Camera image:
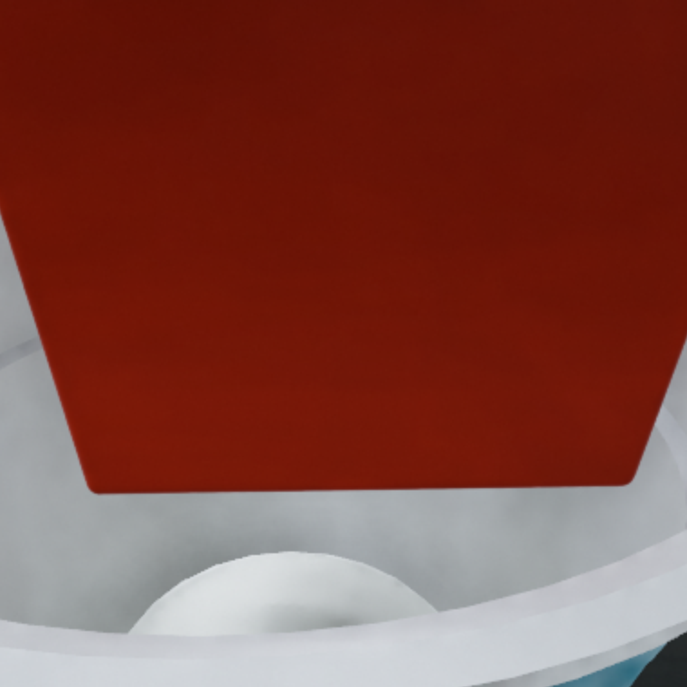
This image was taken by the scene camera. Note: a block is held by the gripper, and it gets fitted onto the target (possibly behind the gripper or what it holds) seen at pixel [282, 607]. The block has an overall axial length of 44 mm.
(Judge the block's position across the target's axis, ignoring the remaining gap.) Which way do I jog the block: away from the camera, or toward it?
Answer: toward
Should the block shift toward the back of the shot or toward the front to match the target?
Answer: Toward the front
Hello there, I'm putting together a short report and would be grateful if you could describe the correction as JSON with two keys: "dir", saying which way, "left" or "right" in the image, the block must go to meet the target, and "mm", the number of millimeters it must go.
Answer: {"dir": "left", "mm": 8.8}
